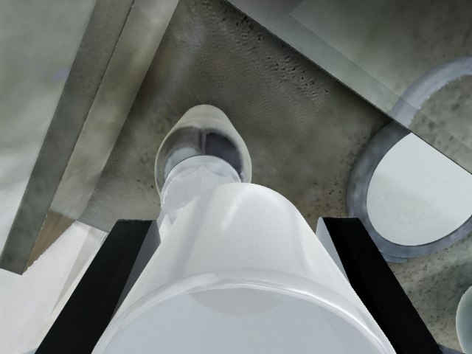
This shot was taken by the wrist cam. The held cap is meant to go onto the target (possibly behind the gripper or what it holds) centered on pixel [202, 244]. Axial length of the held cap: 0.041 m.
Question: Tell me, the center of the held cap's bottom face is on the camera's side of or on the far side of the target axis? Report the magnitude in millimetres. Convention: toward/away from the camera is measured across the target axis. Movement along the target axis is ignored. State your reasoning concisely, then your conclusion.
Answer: Leading end at (239, 253), target at (202, 244)
Gap along the axis ≈ 9.8 mm
Pushed straight on, it lands at (235, 233)
Its miss has a component of 7.5 px towards the camera
Scale that way ≈ 3.09 px/mm
Offset = 7.5 / 3.09 = 2.4 mm
Final answer: Camera's side, 2.4 mm
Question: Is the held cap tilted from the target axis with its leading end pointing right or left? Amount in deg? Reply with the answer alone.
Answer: Right, 6 deg
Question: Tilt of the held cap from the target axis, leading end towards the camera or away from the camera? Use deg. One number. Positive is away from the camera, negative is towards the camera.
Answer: 10
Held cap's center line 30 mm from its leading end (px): (240, 348)
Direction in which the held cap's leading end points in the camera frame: [0.01, -0.15, 0.99]
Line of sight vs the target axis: 33 deg
